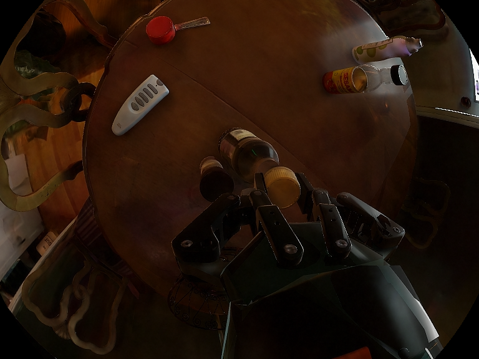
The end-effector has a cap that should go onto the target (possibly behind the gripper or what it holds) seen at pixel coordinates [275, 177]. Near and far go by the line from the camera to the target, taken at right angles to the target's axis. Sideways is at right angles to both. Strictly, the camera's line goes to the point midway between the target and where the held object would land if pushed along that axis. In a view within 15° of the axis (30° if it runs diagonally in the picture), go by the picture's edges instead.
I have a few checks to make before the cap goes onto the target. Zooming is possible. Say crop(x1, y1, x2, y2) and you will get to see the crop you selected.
crop(220, 120, 320, 220)
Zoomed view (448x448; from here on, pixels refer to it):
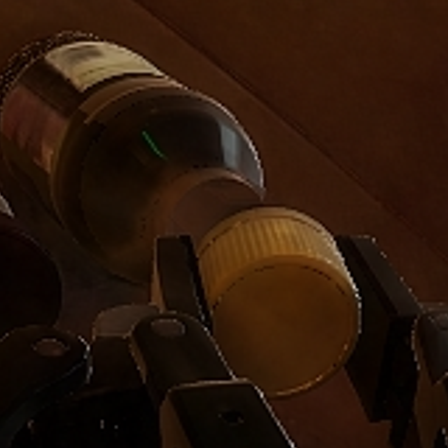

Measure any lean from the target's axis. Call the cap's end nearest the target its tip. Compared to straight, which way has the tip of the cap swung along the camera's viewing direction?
Away from the camera

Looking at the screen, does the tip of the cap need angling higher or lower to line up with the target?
Lower

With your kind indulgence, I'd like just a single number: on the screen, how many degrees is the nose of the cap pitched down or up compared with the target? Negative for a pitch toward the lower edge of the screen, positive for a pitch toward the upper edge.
+16°

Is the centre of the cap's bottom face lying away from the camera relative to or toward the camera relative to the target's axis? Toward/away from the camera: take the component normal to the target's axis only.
away

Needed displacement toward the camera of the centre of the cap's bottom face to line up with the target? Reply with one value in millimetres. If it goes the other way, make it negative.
3.0

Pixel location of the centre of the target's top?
(249, 258)

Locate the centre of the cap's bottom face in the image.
(264, 282)

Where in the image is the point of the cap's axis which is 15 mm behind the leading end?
(275, 320)

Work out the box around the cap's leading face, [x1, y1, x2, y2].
[185, 207, 342, 350]

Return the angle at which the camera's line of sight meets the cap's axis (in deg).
30°

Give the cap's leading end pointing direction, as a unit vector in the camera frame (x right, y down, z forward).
[0.04, -0.46, 0.89]

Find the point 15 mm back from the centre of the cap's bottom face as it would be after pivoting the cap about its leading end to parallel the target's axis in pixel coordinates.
(296, 309)

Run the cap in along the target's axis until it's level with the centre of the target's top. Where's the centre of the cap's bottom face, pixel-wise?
(253, 272)
